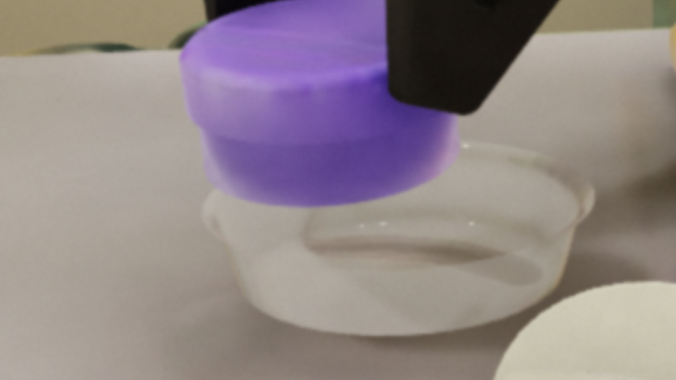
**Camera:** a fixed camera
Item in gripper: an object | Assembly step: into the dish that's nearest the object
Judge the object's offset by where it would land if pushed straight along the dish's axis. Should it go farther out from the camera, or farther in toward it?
Farther out from the camera, 11.0 mm.
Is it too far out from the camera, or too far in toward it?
Too far in toward the camera, 11.0 mm.
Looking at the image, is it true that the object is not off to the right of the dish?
Yes
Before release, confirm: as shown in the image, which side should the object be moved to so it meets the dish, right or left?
Right
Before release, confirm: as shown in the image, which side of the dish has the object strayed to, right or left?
Left
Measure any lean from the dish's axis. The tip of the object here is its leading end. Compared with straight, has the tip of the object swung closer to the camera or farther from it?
farther
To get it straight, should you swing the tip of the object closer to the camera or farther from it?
closer
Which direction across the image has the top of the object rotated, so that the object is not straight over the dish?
Left
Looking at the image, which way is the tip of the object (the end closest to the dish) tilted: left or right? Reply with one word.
right
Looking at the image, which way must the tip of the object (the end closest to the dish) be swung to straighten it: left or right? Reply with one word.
left
